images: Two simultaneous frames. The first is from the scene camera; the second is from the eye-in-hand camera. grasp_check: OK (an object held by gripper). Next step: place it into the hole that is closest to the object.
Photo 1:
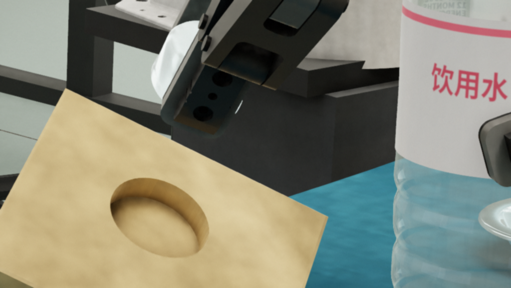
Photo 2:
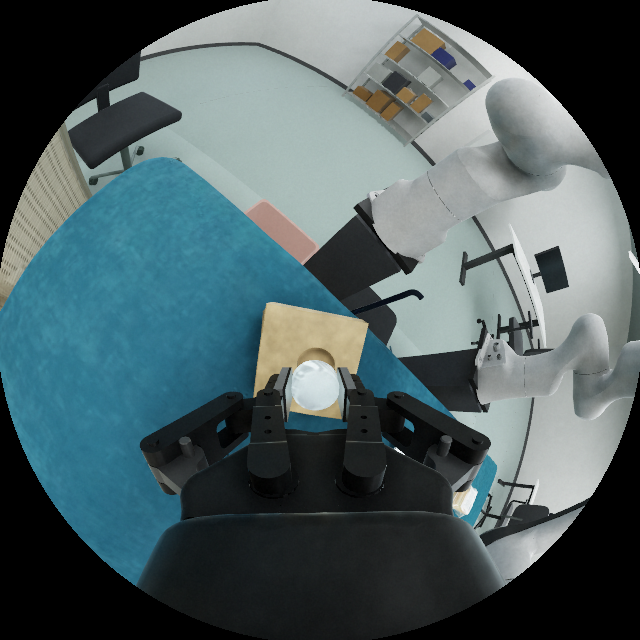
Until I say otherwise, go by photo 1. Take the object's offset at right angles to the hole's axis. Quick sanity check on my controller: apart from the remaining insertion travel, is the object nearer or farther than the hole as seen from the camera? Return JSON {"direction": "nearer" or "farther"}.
{"direction": "nearer"}
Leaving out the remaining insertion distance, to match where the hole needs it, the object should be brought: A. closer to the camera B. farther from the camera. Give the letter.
B
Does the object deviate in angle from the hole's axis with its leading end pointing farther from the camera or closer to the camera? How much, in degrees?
0°
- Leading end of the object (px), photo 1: [195, 88]
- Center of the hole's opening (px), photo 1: [160, 217]
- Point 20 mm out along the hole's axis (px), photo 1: [180, 179]
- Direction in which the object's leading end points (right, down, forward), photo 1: [-0.38, 0.68, 0.63]
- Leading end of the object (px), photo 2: [314, 380]
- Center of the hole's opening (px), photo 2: [315, 365]
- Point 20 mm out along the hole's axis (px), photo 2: [316, 373]
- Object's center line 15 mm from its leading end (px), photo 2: [314, 390]
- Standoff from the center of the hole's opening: 61.2 mm
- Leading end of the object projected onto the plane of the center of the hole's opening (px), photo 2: [314, 355]
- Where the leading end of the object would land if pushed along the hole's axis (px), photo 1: [132, 210]
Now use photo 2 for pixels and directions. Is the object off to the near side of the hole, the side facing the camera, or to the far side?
near
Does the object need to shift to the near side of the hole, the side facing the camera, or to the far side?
far
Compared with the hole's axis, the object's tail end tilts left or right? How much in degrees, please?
0°
